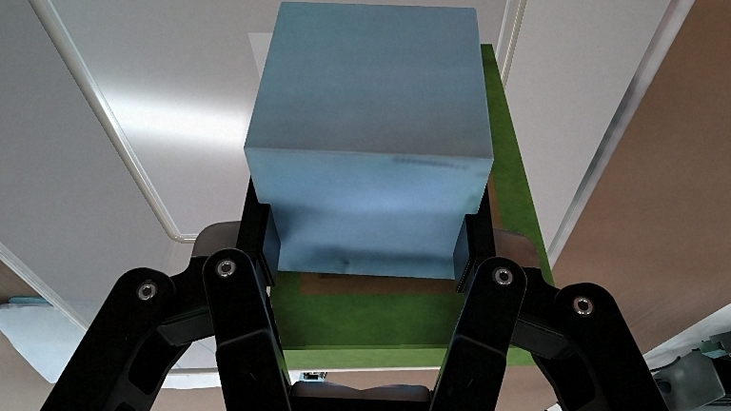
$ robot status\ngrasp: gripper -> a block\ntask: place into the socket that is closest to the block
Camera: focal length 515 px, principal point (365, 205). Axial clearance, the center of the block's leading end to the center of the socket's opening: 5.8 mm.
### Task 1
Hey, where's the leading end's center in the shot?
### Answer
(371, 202)
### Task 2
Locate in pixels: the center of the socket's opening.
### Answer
(402, 205)
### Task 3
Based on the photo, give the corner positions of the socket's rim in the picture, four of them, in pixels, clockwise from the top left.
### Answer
(324, 146), (471, 145), (495, 276), (317, 278)
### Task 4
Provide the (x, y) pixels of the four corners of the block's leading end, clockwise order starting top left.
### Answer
(300, 137), (449, 144), (457, 280), (276, 271)
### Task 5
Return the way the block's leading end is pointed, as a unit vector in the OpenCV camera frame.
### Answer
[0.00, 0.58, 0.81]
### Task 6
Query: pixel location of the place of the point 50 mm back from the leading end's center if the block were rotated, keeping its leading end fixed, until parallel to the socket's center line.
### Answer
(373, 96)
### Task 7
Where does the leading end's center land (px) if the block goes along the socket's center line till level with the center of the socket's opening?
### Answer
(370, 211)
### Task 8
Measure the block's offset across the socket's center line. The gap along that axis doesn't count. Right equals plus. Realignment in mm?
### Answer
12 mm
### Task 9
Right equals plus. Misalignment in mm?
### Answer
-12 mm
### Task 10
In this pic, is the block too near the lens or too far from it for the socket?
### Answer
Too near
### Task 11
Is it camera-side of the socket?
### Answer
Yes.
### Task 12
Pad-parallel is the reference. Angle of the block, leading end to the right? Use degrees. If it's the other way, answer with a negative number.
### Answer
0
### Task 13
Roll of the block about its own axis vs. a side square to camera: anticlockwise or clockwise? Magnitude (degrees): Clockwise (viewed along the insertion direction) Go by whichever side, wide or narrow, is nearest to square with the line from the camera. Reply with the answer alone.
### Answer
clockwise, 2°
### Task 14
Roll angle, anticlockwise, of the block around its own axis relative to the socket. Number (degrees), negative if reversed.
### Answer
-4
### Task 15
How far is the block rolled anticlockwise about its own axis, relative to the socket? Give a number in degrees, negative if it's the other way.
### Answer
-4
